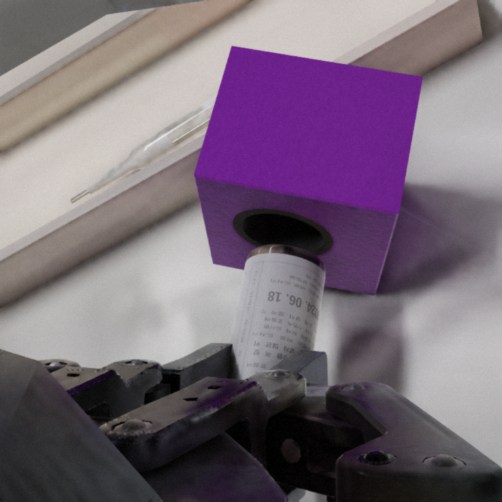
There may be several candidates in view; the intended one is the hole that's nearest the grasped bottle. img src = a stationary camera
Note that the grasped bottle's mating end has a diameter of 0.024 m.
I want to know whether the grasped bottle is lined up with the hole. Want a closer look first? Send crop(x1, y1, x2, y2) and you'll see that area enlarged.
crop(180, 180, 440, 440)
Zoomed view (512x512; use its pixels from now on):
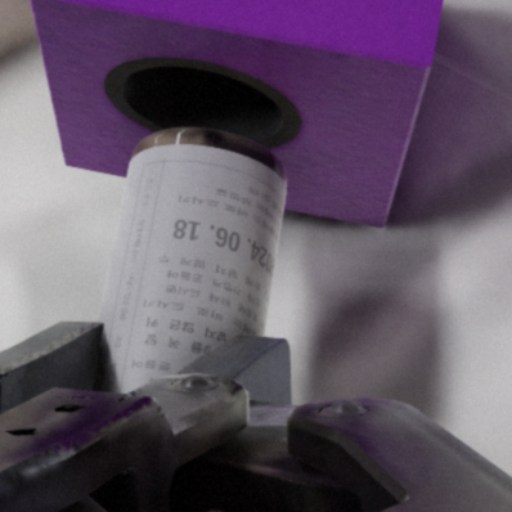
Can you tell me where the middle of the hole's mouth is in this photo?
(202, 106)
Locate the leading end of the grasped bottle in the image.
(211, 158)
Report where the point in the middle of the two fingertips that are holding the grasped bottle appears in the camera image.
(175, 398)
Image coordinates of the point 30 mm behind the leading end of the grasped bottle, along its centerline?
(177, 344)
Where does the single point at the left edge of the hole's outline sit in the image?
(121, 87)
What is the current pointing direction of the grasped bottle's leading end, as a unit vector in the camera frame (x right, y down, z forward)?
[0.18, -0.89, 0.43]
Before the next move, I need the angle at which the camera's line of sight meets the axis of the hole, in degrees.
66 deg
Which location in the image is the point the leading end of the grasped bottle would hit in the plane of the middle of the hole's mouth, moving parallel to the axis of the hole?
(221, 114)
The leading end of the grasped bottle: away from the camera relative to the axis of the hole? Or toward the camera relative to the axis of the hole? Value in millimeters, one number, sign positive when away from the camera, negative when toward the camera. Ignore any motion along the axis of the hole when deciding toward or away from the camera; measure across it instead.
1
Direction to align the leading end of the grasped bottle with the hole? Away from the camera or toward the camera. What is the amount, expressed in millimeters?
Toward, 1 mm
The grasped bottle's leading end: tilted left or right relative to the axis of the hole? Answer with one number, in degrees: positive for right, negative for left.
-3
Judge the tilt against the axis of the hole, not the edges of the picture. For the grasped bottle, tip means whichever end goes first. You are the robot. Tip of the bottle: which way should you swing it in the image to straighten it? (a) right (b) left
a
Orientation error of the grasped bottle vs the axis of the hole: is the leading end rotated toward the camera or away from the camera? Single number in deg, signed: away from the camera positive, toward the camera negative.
2
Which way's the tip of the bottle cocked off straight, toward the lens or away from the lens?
Away
